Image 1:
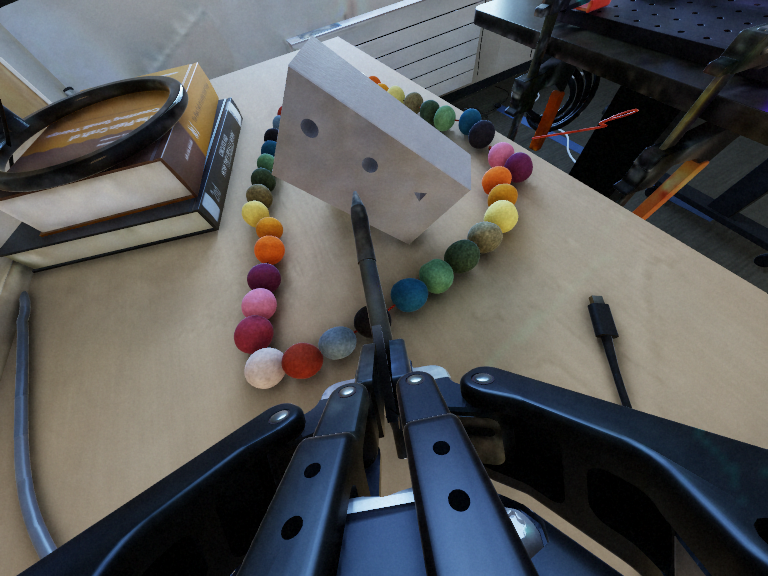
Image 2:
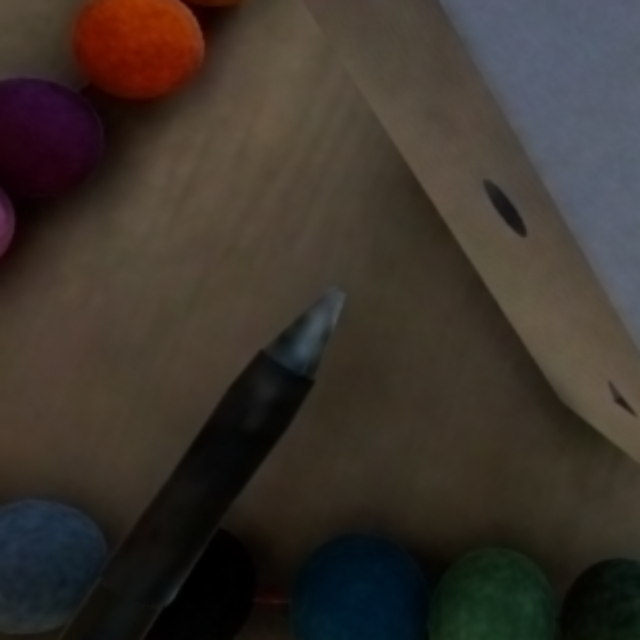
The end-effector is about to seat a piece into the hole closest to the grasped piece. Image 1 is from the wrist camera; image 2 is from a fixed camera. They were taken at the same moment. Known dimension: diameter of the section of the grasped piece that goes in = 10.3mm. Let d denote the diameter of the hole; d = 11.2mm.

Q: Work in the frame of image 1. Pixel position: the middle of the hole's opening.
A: (369, 165)
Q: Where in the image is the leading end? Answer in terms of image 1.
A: (354, 192)
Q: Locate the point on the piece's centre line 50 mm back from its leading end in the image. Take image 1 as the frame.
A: (368, 262)
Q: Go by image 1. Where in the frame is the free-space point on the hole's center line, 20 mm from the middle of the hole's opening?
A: (364, 184)
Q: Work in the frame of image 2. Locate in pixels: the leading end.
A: (339, 290)
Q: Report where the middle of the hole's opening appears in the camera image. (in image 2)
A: (504, 208)
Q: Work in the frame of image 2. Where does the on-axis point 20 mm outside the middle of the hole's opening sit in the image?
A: (399, 283)
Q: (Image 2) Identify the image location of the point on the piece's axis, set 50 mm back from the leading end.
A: (138, 588)
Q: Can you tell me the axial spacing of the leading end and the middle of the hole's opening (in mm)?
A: 27.6 mm
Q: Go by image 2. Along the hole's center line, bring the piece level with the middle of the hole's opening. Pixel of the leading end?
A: (487, 186)
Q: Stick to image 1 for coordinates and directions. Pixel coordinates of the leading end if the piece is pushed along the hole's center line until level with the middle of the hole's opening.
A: (363, 164)
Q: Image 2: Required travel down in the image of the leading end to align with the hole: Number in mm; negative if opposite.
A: 4.3
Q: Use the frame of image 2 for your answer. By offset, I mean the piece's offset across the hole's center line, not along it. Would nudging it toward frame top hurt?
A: Yes
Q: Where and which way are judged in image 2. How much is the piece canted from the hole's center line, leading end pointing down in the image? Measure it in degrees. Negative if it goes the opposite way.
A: -21
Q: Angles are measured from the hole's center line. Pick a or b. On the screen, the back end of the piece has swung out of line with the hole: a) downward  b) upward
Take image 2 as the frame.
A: a
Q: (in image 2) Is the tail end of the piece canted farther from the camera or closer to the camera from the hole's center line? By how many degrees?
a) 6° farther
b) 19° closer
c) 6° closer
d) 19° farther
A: a
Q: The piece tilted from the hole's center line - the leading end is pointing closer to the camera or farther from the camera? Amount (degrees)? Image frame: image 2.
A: Closer, 6°
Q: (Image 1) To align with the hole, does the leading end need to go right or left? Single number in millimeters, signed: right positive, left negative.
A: 4.1
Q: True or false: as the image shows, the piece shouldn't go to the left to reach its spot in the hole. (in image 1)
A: True
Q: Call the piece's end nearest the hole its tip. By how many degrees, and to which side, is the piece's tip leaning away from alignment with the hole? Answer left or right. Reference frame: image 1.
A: 22 degrees, left
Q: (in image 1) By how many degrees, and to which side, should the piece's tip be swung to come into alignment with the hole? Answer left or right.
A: 22 degrees, right
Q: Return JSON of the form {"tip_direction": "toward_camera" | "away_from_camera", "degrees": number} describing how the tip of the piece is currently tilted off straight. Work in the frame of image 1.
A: {"tip_direction": "toward_camera", "degrees": 2}
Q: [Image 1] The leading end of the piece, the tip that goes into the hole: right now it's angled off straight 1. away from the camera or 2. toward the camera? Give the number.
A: 2
